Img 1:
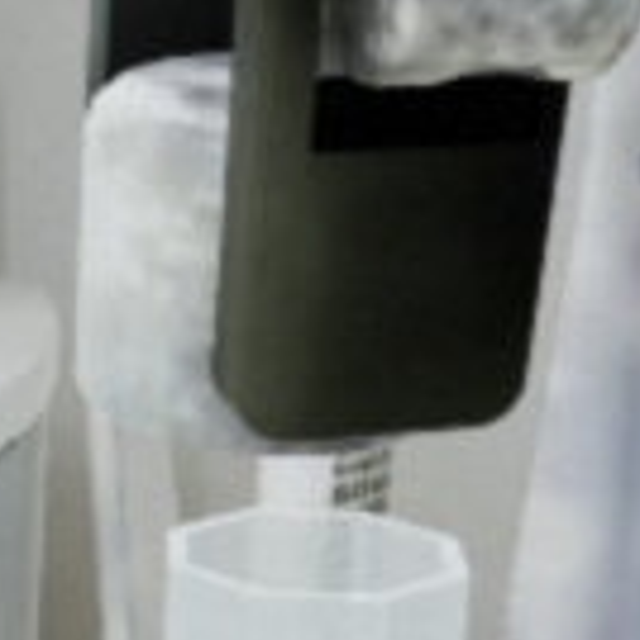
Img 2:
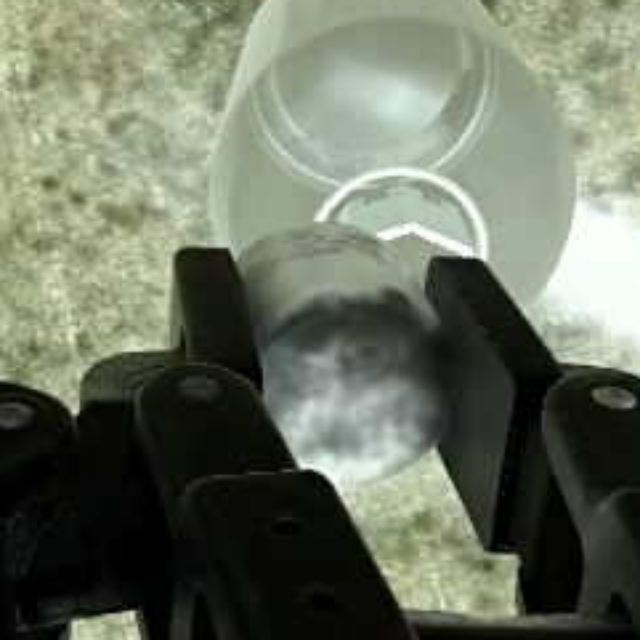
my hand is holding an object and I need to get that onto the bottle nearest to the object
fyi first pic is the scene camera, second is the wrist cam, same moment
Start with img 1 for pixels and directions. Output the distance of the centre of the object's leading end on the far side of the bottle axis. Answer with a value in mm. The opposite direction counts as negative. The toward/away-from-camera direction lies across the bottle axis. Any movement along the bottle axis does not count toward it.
11.5
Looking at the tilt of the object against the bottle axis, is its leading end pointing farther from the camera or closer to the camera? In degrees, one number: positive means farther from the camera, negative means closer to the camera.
10
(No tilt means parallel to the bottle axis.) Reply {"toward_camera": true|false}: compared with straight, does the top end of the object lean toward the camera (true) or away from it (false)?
{"toward_camera": true}
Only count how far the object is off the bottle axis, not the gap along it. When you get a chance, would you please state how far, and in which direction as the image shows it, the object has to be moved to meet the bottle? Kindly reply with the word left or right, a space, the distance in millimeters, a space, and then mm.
right 4.9 mm
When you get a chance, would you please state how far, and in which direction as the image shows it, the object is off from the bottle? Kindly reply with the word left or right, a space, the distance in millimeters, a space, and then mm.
left 4.9 mm
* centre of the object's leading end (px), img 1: (260, 379)
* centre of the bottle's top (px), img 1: (315, 549)
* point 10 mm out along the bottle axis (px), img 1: (324, 417)
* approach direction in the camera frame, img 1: [-0.03, 0.94, 0.35]
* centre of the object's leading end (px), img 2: (316, 319)
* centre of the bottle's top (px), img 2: (405, 300)
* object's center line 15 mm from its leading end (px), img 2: (335, 370)
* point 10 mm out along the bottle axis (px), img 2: (410, 327)
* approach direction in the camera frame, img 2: [0.18, -0.30, 0.94]
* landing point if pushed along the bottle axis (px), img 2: (316, 293)
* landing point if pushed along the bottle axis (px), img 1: (253, 504)
